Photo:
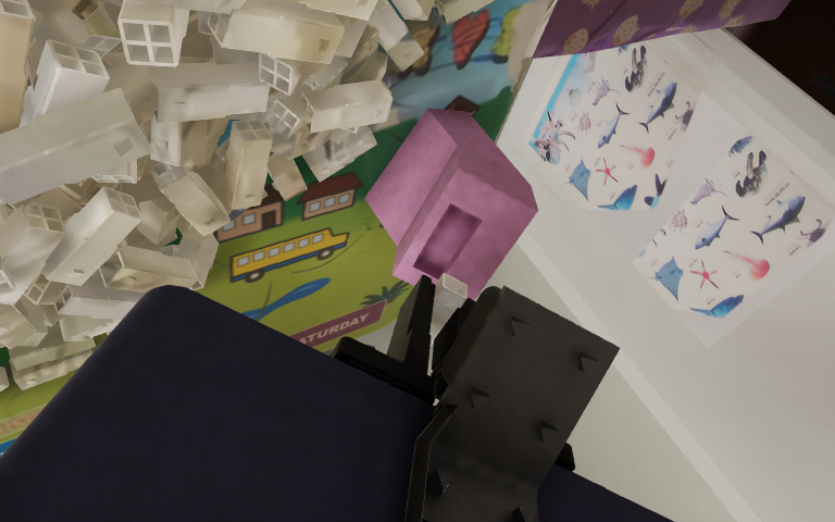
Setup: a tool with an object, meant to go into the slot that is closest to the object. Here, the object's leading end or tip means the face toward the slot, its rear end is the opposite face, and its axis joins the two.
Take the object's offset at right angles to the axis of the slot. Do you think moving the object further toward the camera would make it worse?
No
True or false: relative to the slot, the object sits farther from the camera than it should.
True
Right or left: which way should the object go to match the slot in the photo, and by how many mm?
Right, 2.7 mm
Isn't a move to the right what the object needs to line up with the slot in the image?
Yes
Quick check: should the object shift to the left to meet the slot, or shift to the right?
It should shift to the right.
